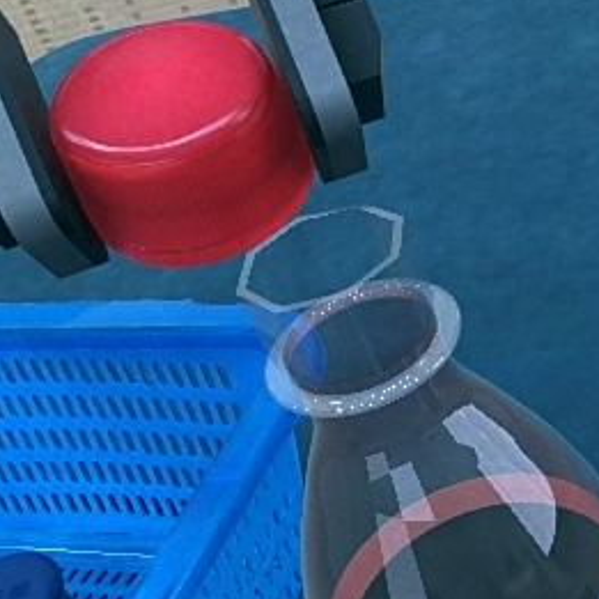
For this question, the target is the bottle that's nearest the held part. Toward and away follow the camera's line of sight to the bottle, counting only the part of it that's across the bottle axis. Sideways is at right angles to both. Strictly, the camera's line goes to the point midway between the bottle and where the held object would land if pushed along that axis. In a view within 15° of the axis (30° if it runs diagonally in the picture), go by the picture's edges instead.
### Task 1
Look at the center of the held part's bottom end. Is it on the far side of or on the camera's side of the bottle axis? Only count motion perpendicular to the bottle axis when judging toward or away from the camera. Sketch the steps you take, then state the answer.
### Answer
Lower end at [204, 184], bottle at [321, 254]
Gap along the axis ≈ 12.7 mm
Pushed straight on, it lands at [242, 256]
Its miss has a component of 30.7 px away from the camera
Scale that way ≈ 3.39 px/mm
Offset = 30.7 / 3.39 = 9.1 mm
So: far side
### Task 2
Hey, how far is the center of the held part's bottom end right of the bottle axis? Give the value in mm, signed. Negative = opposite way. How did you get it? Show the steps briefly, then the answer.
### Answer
Lower end at [204, 184], bottle at [321, 254]
Gap along the axis ≈ 12.7 mm
Pushed straight on, it lands at [242, 256]
Its miss has a component of 71.6 px left
Scale that way ≈ 6.9 px/mm
Offset = 71.6 / 6.9 = 10.4 mm
So: -10.4
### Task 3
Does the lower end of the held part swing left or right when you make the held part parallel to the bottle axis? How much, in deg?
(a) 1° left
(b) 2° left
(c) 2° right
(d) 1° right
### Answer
c
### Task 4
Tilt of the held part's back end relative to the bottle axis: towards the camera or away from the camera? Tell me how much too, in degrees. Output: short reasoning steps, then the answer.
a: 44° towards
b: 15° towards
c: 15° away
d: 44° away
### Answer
If it were straight, the held part would be seen about 65° from end-on
It's seen about 50° from end-on
Its back end leans 65 - 50 = 15° towards the camera, so its lower end points away from the camera
So: b
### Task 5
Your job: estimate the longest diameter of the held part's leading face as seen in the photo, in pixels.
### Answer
229 px
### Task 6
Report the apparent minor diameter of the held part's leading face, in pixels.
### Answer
151 px
